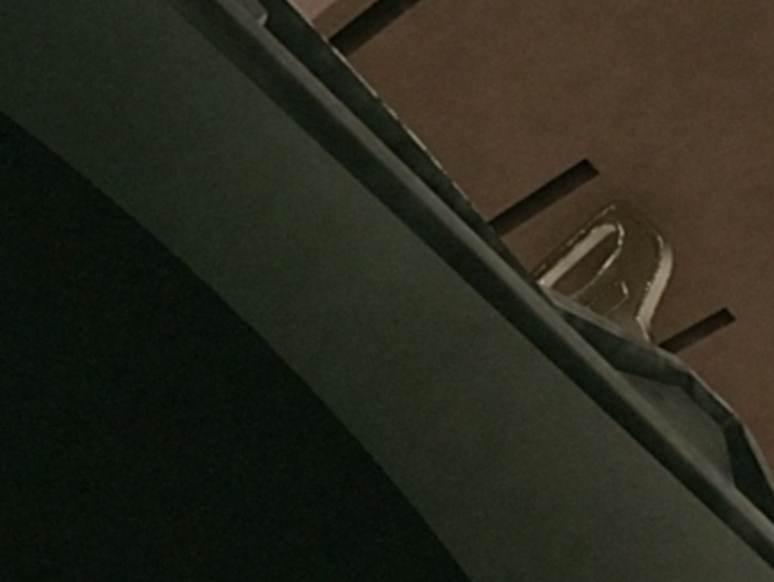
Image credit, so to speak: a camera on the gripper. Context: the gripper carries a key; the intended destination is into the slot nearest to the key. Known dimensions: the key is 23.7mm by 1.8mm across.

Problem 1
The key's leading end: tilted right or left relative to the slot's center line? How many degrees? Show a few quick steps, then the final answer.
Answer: Leading end at (570,241)
10 mm back along its center line: (589,289)
If it were straight, that would be at (574,291)
The difference has a component of 14.8 px right
At about 7.94 px/mm, that's 14.8 / 7.94 = 1.9 mm
Its tail end leans asin(1.9 / 10) = 11° that way, so its leading end points left
Final answer: 11° left

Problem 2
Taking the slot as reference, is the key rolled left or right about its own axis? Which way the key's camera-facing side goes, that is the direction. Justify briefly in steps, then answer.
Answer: Across its leading end, its midline runs from (522,285) to (621,195)
Matched to the slot, that would run from (517,281) to (626,199)
So it's rolled about 6° left
Final answer: Left

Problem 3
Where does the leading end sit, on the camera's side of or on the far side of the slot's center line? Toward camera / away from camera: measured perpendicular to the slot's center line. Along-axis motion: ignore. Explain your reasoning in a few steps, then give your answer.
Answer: Leading end at (570,241), slot at (519,213)
Gap along the axis ≈ 9.2 mm
Pushed straight in, it lands at (567,199)
Its miss has a component of 10.7 px towards the camera
Scale that way ≈ 5.77 px/mm
Offset = 10.7 / 5.77 = 1.9 mm
Final answer: Camera's side

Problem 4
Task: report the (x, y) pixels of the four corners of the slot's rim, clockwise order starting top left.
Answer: (443,250), (585,157), (600,173), (458,264)

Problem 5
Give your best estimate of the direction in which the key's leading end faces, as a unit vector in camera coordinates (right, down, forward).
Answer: [-0.18, -0.65, 0.74]

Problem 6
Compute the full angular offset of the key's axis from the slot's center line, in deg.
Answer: 11
